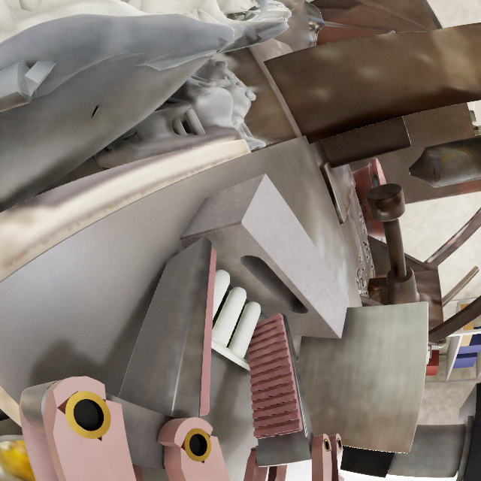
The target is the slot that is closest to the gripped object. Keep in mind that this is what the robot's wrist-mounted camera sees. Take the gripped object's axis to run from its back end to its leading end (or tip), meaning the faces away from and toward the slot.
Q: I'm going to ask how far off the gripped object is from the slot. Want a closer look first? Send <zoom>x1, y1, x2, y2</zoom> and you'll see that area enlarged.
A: <zoom>100, 180, 340, 420</zoom>
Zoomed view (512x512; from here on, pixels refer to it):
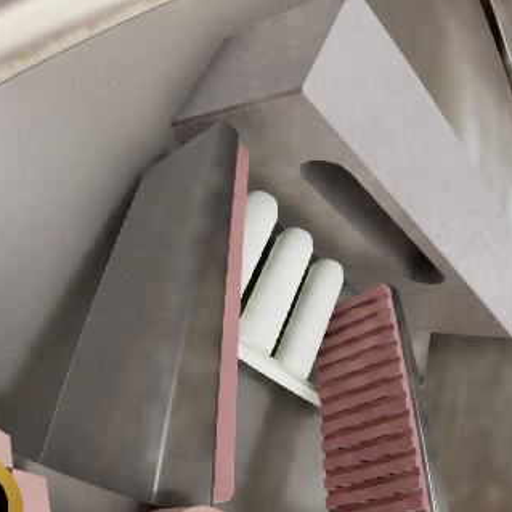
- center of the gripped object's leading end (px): (282, 217)
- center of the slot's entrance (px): (381, 232)
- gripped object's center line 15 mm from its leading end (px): (255, 276)
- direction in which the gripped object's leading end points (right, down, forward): [0.34, -0.70, 0.62]
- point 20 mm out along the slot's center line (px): (350, 320)
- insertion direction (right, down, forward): [0.36, -0.76, 0.54]
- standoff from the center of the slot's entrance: 2 mm
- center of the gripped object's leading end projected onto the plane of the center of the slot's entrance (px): (286, 208)
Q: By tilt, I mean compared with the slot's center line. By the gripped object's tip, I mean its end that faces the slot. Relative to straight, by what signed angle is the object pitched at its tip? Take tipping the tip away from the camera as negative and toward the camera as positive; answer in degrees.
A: -5.6°
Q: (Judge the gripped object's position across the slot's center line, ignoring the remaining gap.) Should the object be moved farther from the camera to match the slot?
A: No
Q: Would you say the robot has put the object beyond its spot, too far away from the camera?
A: Yes
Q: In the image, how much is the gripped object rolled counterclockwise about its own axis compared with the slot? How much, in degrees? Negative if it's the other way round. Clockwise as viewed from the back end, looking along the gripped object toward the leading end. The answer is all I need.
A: 0.4
